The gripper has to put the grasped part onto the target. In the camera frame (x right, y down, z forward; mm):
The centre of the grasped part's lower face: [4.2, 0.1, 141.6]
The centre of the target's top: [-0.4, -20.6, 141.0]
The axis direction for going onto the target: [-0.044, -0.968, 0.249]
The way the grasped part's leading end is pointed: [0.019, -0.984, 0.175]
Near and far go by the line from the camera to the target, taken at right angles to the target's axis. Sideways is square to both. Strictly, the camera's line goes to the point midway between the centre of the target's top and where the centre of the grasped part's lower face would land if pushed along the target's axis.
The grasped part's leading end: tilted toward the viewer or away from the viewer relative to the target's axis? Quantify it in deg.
toward, 4.3°
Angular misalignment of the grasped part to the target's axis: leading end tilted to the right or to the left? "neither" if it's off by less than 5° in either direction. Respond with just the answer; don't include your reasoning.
neither
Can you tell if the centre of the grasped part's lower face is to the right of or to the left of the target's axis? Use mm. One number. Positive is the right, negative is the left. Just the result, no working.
3.6
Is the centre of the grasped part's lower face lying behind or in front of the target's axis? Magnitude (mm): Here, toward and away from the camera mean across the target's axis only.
behind, 5.8 mm
